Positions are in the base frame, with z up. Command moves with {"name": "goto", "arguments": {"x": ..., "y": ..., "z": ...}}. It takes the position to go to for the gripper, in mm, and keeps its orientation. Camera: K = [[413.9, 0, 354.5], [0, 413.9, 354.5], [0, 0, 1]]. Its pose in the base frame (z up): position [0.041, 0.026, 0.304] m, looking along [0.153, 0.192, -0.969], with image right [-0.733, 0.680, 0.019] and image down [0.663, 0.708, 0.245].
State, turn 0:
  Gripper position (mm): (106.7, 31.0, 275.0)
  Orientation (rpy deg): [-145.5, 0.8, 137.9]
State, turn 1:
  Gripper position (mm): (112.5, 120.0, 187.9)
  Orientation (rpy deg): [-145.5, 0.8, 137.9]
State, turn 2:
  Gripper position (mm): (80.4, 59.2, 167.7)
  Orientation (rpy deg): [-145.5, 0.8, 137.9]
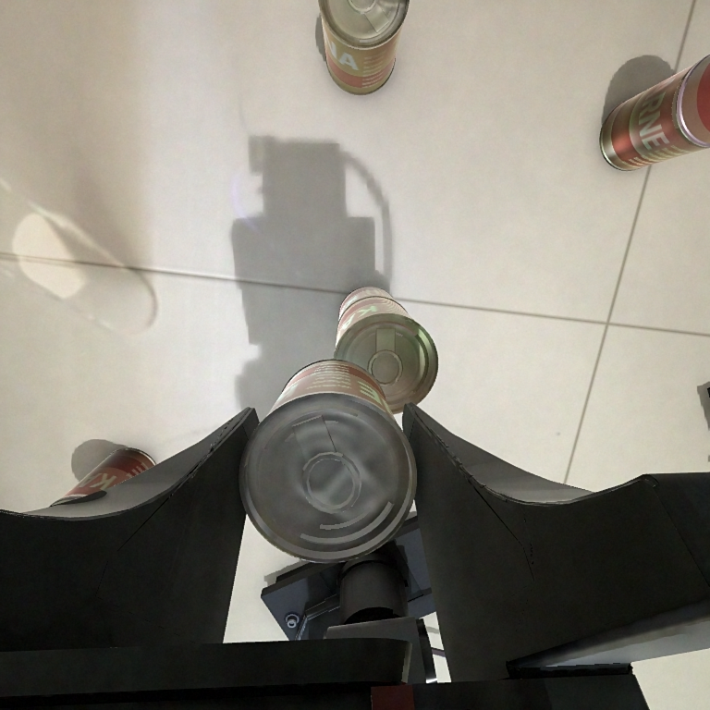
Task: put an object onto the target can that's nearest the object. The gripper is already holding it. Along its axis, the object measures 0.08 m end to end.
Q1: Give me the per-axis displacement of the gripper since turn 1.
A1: (-32.1, -60.8, -20.2)

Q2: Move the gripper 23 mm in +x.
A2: {"name": "goto", "arguments": {"x": 103.4, "y": 59.2, "z": 167.7}}

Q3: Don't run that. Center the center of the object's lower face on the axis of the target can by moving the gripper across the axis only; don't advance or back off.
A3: {"name": "goto", "arguments": {"x": 46.9, "y": 62.0, "z": 167.7}}

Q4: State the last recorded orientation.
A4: [-145.5, 0.8, 137.9]
